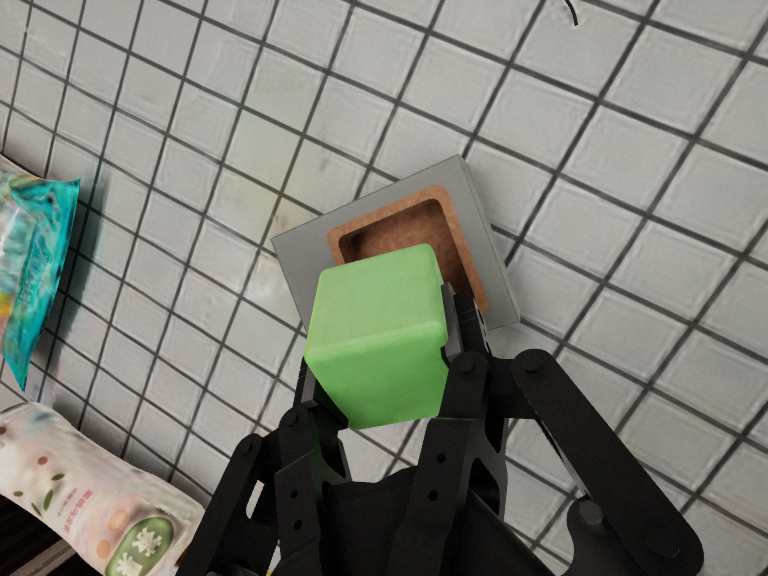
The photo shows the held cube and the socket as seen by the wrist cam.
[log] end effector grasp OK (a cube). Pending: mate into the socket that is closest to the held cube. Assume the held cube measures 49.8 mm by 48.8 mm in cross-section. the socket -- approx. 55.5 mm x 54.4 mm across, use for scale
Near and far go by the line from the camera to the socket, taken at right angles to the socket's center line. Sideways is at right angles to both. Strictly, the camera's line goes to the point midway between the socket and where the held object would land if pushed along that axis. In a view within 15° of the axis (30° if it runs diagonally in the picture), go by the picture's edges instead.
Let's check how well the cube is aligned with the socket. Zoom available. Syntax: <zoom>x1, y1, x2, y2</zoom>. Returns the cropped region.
<zoom>250, 80, 560, 390</zoom>
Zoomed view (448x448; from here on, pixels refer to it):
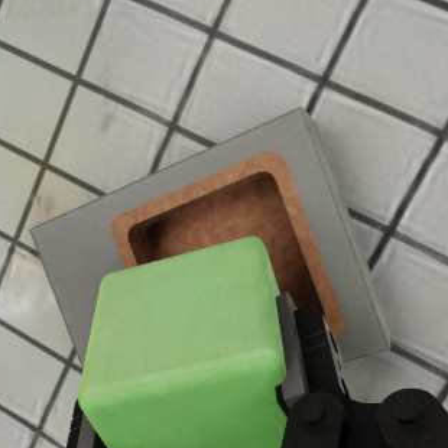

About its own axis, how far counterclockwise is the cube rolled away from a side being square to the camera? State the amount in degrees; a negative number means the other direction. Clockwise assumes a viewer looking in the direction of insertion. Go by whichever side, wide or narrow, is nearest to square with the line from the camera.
+17

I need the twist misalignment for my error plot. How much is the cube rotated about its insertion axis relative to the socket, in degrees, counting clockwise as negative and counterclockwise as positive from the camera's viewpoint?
-8°

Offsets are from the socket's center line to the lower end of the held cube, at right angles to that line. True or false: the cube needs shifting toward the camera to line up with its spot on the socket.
True

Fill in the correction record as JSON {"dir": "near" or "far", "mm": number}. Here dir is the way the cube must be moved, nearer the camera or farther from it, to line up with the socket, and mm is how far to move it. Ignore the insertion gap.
{"dir": "near", "mm": 5.9}

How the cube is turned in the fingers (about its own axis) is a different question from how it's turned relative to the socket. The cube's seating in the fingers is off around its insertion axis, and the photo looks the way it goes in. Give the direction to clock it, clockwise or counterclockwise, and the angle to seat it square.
counterclockwise, 9°

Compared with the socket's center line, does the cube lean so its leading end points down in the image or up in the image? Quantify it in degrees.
Up, 35°

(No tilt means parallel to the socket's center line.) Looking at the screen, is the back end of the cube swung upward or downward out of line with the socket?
downward

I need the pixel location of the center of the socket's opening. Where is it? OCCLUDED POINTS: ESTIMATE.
(222, 275)

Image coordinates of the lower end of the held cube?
(202, 311)

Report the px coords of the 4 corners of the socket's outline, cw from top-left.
(123, 228), (270, 166), (329, 325), (178, 373)

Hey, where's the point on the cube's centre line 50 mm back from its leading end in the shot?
(203, 441)

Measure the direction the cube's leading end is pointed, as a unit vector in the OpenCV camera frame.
[0.01, -0.63, 0.77]

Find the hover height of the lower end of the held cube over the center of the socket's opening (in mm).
17.8 mm

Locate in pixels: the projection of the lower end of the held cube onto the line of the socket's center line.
(207, 281)

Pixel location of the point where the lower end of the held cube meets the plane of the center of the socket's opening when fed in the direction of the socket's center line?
(217, 303)
